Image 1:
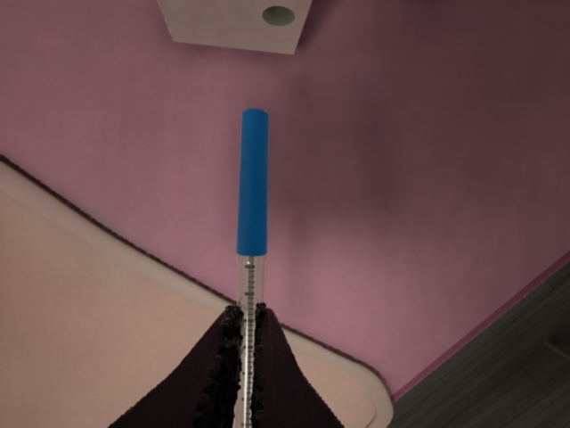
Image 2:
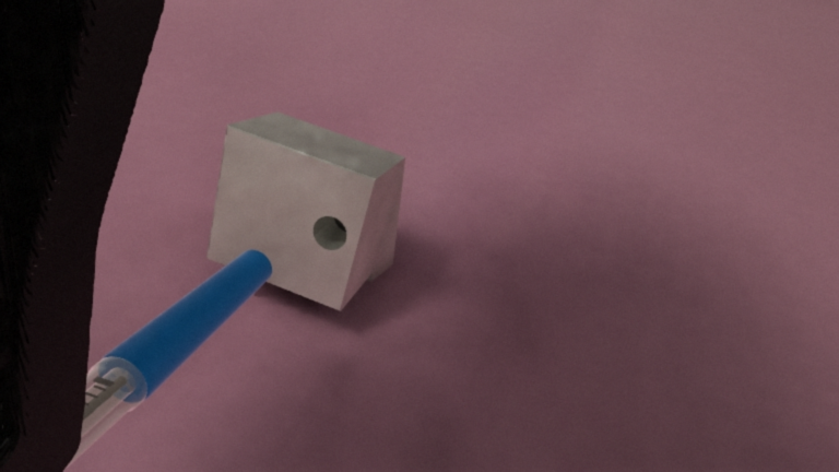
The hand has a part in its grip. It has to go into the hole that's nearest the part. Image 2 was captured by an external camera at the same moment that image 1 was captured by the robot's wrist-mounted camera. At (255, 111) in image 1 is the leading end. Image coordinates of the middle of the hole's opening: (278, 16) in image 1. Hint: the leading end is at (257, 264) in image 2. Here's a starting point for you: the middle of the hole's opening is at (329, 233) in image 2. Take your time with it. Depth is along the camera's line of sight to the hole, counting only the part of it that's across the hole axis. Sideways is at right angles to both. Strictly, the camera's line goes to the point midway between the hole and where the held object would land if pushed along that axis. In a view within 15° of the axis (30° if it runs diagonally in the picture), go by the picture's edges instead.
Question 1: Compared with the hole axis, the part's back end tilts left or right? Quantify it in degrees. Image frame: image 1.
0°
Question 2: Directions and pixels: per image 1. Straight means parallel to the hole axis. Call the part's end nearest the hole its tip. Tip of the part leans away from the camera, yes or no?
No
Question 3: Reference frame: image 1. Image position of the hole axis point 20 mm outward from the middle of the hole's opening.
(275, 86)
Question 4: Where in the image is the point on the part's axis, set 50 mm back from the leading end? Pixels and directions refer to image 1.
(250, 283)
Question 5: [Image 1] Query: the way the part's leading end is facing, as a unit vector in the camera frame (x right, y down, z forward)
[0.03, -1.00, -0.07]
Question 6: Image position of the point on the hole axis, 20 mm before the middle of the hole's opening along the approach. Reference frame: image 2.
(296, 261)
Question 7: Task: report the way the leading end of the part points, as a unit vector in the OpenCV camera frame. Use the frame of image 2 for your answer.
[0.24, -0.38, 0.89]
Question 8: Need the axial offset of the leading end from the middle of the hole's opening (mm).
27.6 mm
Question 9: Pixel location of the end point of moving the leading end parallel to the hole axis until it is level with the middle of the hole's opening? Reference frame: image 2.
(310, 225)
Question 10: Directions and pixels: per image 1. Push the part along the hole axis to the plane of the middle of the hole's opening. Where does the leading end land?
(258, 13)
